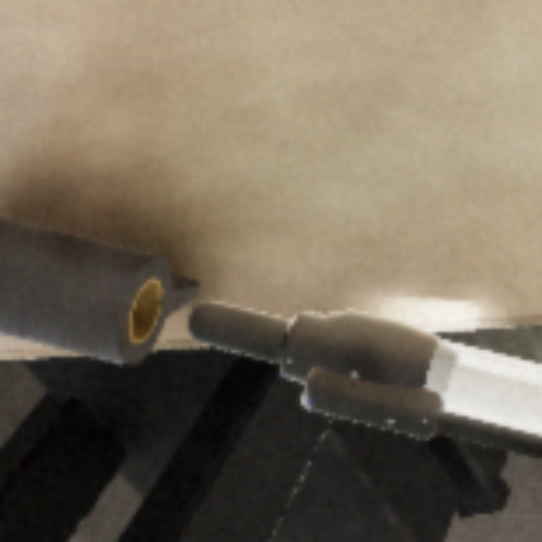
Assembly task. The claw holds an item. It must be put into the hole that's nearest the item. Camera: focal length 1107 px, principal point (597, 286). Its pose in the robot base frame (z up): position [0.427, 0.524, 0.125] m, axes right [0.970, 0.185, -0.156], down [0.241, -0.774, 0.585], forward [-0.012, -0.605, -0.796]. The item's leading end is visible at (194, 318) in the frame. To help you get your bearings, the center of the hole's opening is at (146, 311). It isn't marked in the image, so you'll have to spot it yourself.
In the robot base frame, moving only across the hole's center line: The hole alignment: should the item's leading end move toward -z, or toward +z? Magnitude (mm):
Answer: -z, 1.5 mm
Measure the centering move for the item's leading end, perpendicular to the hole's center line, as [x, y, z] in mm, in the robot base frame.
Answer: [0.0, -2.2, -1.5]
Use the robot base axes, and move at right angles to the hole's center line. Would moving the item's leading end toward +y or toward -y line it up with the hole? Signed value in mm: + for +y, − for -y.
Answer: -2.2
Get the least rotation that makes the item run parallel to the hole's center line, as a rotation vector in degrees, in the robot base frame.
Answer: [0, 0, 0]
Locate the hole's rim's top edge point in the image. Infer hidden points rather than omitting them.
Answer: (154, 282)
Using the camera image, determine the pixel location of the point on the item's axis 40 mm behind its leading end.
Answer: (483, 391)
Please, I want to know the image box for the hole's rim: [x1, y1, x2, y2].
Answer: [131, 281, 160, 340]
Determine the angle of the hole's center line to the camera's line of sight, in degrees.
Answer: 68 degrees
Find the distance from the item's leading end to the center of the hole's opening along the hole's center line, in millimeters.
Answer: 7.5 mm
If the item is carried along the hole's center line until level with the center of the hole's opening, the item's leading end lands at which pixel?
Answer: (139, 305)
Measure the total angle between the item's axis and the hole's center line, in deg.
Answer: 0 degrees
